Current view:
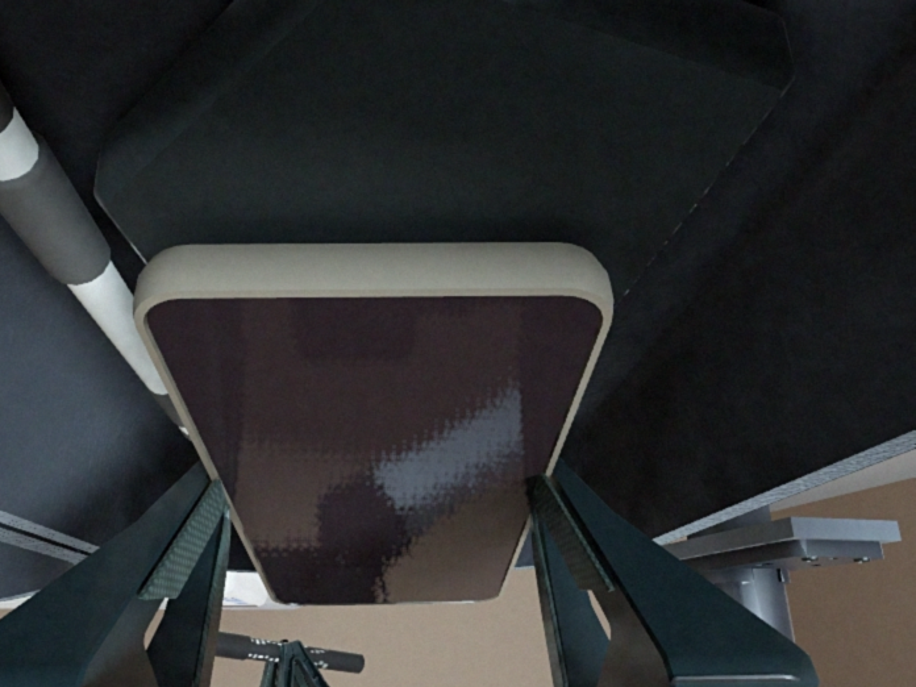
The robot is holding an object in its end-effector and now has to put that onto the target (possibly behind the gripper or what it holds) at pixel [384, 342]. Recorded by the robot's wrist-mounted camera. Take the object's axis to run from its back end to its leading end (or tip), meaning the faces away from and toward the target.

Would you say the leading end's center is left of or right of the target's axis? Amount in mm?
left, 0.4 mm
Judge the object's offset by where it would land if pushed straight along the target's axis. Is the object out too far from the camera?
Yes
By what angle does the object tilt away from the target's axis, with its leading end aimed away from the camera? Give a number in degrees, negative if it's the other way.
12
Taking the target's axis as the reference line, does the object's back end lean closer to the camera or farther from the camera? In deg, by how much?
closer, 12 degrees
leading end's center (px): (383, 469)
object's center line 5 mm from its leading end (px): (383, 488)
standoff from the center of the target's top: 21.2 mm
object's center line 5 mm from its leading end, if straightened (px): (383, 490)
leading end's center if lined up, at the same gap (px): (384, 439)
